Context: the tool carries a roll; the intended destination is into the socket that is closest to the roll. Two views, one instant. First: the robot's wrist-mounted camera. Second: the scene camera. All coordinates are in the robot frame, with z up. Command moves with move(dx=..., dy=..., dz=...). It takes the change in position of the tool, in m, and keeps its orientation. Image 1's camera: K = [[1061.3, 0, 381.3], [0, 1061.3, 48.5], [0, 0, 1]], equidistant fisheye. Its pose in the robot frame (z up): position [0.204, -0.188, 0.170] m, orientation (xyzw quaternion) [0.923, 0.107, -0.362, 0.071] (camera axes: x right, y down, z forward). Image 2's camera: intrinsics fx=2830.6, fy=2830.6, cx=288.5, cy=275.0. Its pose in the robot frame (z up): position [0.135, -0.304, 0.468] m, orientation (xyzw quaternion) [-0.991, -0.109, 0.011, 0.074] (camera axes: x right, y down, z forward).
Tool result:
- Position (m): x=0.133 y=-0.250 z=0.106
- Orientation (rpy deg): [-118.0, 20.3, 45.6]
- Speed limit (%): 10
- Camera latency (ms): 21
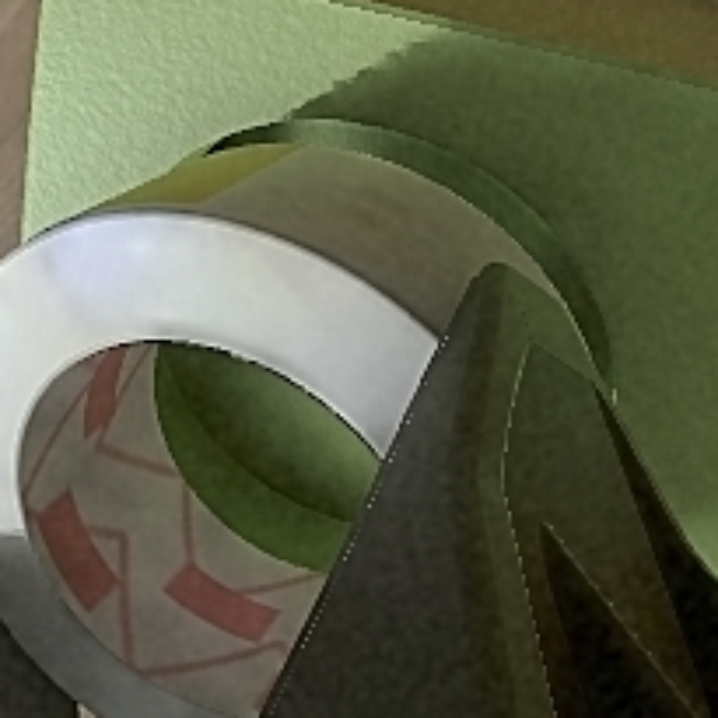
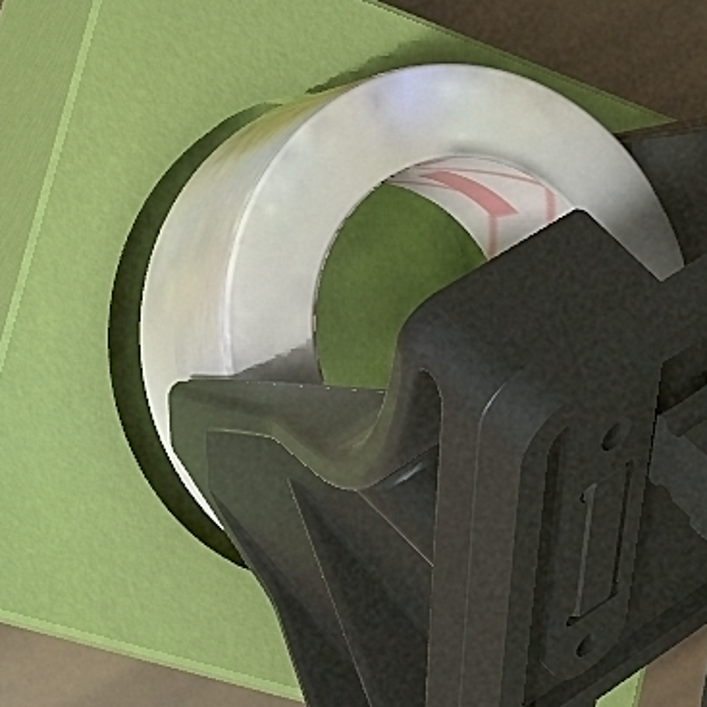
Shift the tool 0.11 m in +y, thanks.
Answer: move(dx=0.000, dy=0.110, dz=0.000)
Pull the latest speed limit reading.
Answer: 10%
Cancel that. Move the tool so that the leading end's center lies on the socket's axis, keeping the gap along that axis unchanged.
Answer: move(dx=0.000, dy=0.000, dz=0.000)
